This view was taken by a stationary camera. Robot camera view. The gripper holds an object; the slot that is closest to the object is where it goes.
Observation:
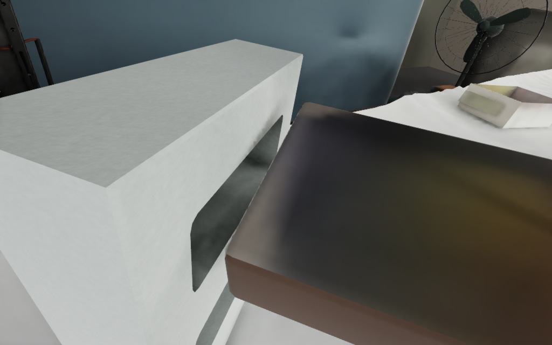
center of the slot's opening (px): (248, 184)
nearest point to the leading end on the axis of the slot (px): (271, 191)

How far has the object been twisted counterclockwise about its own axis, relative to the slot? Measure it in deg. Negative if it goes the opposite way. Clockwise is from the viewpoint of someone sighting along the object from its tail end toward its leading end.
11.8
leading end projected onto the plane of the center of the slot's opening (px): (245, 172)

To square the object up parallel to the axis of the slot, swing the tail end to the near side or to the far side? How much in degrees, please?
1.0° to the far side
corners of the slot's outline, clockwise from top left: (284, 112), (274, 167), (192, 297), (189, 222)
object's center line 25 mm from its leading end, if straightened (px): (361, 209)

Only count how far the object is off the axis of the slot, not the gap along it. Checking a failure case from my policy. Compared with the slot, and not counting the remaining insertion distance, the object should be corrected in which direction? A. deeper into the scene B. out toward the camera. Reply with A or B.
A

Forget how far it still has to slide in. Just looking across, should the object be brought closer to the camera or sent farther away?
farther away
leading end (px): (271, 180)
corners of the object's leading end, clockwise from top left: (303, 99), (296, 146), (226, 295), (219, 253)
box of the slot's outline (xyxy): [189, 112, 284, 297]
